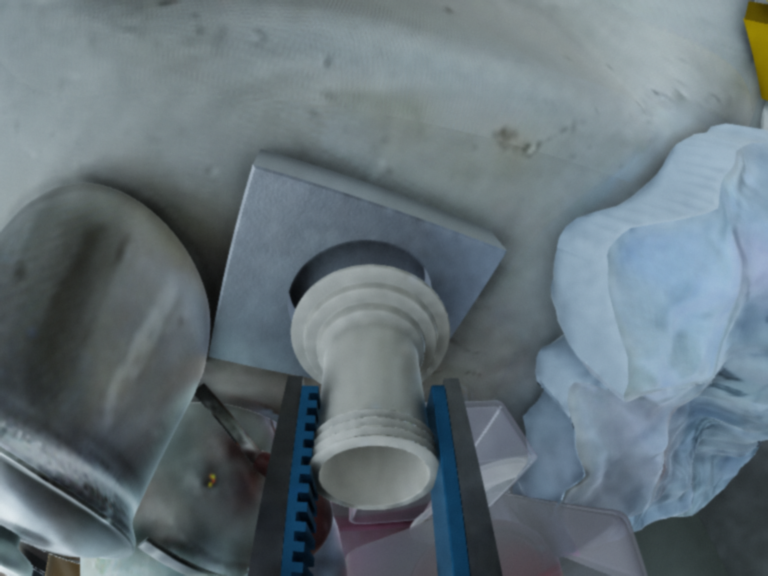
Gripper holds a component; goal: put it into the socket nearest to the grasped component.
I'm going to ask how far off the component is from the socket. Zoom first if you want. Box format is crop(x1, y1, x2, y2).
crop(150, 100, 610, 560)
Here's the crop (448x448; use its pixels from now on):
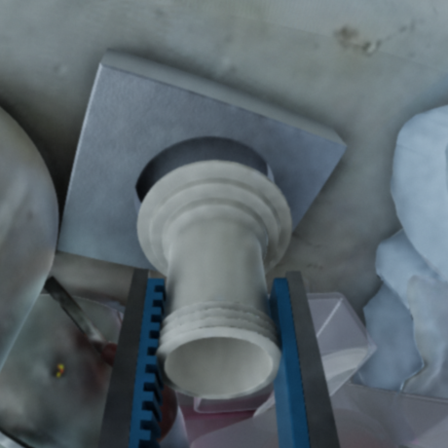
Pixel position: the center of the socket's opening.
(205, 199)
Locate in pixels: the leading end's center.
(214, 230)
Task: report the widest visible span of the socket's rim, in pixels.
141
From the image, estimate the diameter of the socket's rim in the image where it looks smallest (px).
112
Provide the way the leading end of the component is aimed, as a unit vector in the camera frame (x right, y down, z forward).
[-0.04, -0.46, 0.88]
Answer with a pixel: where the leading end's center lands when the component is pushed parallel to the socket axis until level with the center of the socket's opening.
(206, 188)
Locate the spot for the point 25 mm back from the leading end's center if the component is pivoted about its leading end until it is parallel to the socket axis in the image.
(227, 290)
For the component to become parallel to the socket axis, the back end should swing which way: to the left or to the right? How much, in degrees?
6° right
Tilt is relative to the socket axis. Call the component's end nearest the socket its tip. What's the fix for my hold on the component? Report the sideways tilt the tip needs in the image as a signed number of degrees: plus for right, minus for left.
-6°
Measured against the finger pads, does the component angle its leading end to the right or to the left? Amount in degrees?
1° left
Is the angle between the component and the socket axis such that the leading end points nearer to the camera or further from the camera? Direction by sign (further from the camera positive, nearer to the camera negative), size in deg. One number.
9
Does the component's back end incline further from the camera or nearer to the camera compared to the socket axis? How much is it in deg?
9° nearer
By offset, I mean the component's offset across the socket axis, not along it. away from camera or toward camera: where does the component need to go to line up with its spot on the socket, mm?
away from camera, 5.0 mm
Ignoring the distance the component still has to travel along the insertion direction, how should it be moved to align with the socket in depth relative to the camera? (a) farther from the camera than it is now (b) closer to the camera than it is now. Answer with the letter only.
a
